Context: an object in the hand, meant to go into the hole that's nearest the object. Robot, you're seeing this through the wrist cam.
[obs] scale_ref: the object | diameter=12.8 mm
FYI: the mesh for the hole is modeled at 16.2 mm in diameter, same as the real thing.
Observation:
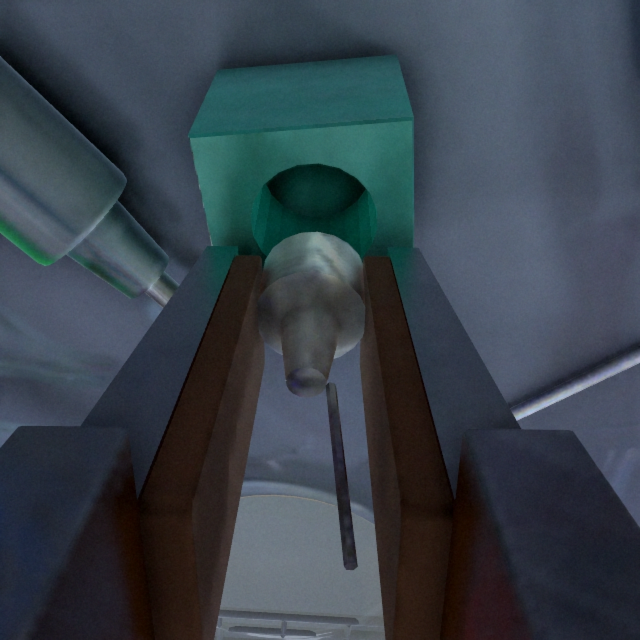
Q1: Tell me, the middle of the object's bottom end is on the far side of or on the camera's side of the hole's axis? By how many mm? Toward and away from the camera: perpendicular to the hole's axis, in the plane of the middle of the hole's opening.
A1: 4.5 mm to the far side
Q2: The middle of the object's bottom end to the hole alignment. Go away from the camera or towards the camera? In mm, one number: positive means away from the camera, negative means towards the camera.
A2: -4.5
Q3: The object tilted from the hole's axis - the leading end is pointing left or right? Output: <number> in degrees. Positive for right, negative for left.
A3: 1
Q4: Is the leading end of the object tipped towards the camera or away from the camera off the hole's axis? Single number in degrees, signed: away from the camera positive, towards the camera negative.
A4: 0
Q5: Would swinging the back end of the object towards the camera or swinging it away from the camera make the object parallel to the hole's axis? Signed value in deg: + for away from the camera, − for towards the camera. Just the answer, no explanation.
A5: 0
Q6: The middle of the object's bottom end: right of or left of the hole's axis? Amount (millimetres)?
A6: 0.3 mm right
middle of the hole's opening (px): (314, 223)
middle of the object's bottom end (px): (313, 277)
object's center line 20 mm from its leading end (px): (306, 384)
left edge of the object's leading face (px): (262, 274)
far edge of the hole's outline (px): (311, 276)
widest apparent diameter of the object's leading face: 103 px
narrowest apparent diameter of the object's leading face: 86 px
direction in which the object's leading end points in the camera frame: [0.03, -0.59, 0.80]
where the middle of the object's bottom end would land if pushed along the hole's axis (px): (314, 253)
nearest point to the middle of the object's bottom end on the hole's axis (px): (313, 246)
